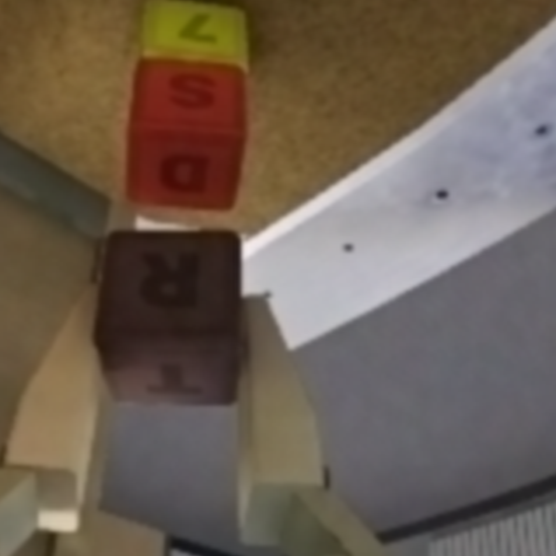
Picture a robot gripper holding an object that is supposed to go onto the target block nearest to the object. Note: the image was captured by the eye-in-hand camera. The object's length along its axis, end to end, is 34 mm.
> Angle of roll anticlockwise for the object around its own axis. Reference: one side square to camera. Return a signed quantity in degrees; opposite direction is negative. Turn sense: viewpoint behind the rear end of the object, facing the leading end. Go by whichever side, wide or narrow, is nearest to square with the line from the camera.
+5
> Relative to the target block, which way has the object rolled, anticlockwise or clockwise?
anticlockwise
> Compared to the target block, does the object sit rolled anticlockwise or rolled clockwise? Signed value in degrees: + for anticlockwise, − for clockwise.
+7
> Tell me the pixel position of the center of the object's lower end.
(176, 263)
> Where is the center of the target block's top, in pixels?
(183, 174)
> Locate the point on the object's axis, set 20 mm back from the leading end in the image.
(172, 328)
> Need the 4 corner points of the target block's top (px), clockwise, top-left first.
(129, 129), (245, 139), (231, 215), (127, 206)
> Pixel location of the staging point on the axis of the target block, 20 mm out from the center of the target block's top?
(180, 227)
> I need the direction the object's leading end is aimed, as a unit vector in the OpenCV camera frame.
[0.11, -0.76, 0.64]
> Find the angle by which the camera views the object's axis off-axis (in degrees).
55
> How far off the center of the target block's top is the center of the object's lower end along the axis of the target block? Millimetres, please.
32.5 mm
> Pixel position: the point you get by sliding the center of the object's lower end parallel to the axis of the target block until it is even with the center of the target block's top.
(182, 174)
